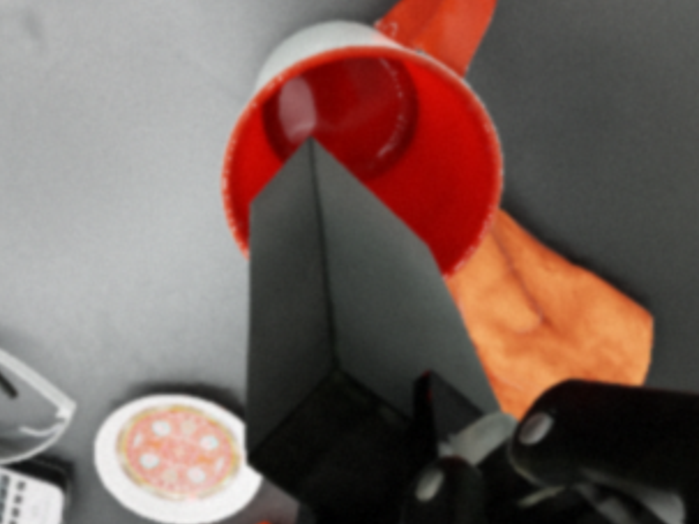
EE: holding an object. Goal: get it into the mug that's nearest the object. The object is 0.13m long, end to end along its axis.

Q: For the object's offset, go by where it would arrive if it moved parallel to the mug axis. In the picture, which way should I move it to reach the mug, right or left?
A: right
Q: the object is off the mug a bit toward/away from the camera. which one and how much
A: away, 8.5 mm
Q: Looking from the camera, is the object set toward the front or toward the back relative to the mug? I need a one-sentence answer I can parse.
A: It is set toward the back.
